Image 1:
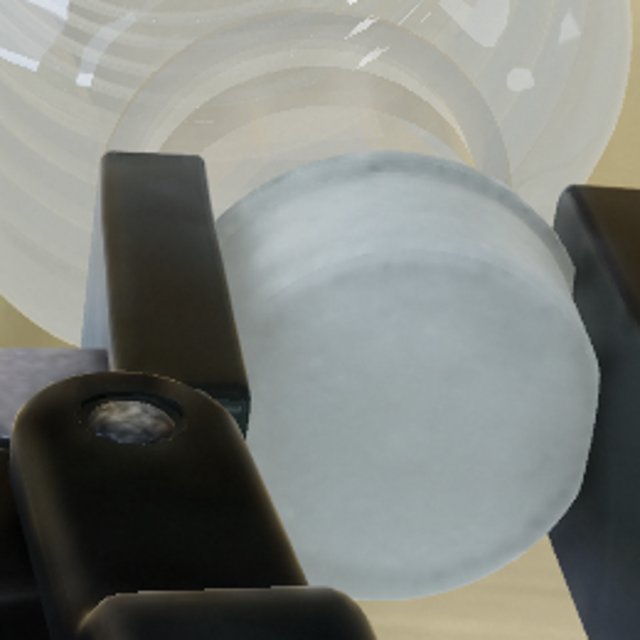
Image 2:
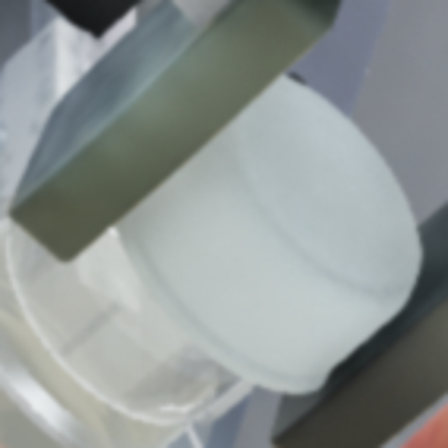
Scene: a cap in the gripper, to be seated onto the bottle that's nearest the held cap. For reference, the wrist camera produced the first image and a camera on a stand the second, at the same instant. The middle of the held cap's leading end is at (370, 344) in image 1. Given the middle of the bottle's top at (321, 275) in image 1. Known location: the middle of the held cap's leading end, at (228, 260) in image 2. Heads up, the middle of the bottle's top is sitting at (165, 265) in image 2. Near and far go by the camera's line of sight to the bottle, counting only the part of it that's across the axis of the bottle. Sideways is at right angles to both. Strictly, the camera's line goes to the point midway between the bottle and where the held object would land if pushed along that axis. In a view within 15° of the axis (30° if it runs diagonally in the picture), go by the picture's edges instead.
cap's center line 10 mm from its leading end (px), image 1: (392, 417)
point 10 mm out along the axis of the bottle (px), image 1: (338, 341)
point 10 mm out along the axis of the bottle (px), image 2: (237, 202)
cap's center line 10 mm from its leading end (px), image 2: (302, 197)
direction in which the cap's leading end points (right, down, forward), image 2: [-0.65, 0.52, 0.55]
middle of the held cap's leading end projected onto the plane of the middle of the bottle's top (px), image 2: (184, 297)
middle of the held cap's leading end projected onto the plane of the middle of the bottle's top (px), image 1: (358, 304)
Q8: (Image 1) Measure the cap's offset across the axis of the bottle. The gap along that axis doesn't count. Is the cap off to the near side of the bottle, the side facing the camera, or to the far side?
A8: far
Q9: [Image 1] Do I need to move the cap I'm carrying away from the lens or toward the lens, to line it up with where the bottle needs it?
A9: I need to move it toward the lens.
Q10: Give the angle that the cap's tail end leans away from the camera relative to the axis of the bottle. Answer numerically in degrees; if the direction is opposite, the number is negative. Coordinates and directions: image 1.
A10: 0
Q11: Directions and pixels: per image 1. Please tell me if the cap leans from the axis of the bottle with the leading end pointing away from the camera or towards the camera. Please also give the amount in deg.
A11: 0°
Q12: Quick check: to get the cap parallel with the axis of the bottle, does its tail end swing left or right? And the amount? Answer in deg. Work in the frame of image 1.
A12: 0°
